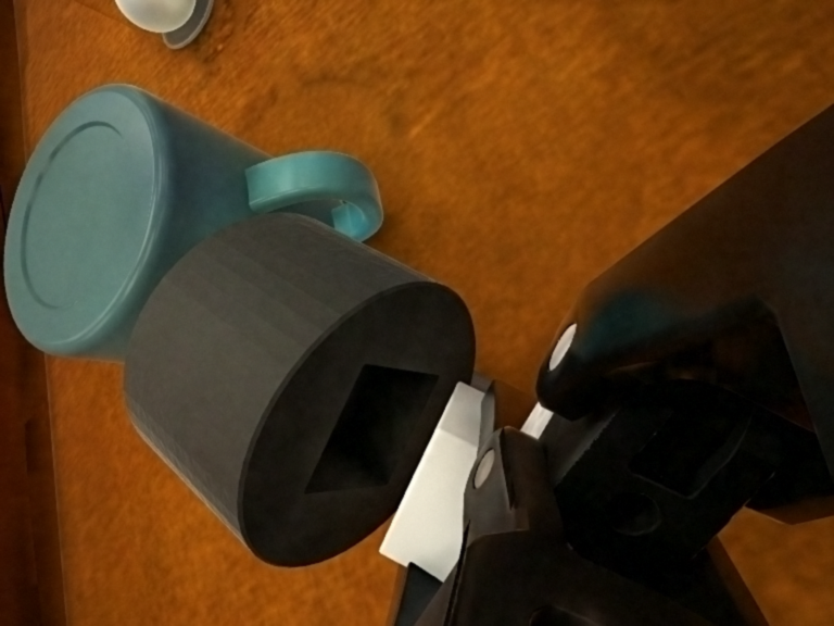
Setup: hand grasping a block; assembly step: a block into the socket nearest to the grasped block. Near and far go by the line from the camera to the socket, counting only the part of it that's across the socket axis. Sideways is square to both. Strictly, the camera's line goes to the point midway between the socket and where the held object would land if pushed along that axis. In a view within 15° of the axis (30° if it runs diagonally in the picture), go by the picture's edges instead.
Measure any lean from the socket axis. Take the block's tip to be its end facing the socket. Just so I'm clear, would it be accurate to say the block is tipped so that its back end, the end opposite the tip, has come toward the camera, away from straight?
No
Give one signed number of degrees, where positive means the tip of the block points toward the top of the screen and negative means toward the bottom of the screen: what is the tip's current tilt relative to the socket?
-9.5
